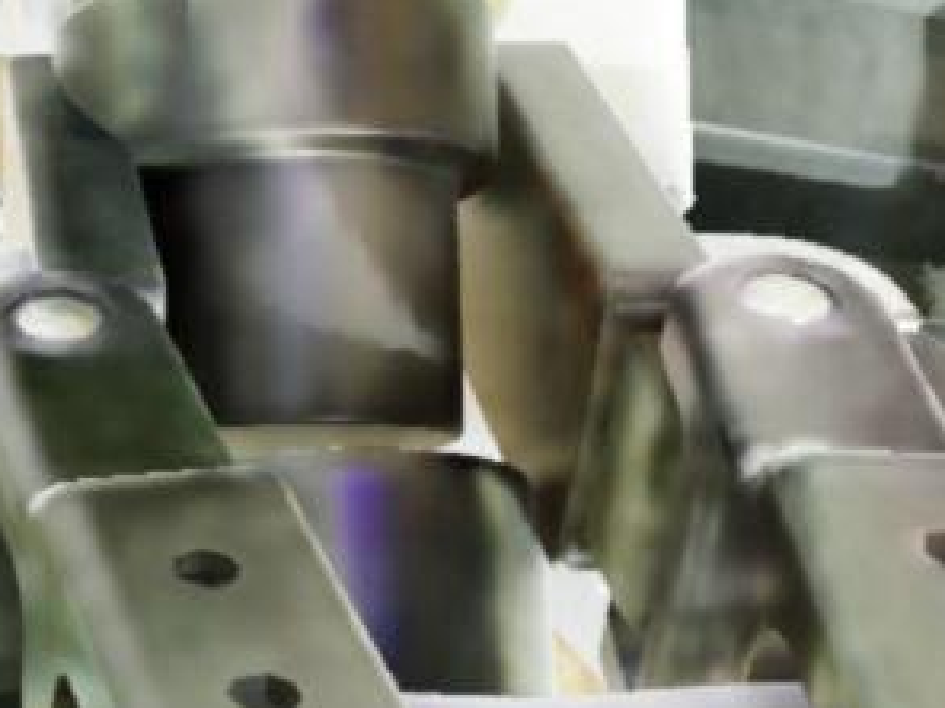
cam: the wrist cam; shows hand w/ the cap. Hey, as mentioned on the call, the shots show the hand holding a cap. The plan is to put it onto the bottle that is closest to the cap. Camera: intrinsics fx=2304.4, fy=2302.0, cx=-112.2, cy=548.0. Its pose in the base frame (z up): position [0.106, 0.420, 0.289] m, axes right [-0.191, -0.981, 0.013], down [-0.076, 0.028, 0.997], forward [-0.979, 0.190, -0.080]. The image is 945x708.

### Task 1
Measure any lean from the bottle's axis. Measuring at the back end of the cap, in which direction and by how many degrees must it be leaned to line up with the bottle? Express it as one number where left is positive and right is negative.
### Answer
+2°
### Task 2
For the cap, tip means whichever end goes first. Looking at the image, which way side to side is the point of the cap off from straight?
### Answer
Left
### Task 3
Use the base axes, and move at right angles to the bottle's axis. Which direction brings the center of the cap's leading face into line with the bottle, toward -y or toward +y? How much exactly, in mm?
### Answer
2.0 mm +y
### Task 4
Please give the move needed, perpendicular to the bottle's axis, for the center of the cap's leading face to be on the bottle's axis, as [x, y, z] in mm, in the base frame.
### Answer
[0.0, 2.0, 0.0]
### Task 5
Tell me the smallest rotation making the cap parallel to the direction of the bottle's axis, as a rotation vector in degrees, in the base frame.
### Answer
[-2, -7, 0]
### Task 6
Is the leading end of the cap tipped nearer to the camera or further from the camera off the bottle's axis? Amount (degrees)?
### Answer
7 degrees further
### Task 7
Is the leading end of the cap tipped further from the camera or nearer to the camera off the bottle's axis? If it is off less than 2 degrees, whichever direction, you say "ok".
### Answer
further
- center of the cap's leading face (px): (311, 496)
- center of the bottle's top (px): (280, 446)
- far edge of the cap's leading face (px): (312, 539)
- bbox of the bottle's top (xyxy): [102, 422, 463, 467]
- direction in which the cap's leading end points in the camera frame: [-0.02, -0.98, 0.20]
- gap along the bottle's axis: 3.5 mm
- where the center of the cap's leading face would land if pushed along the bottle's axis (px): (310, 445)
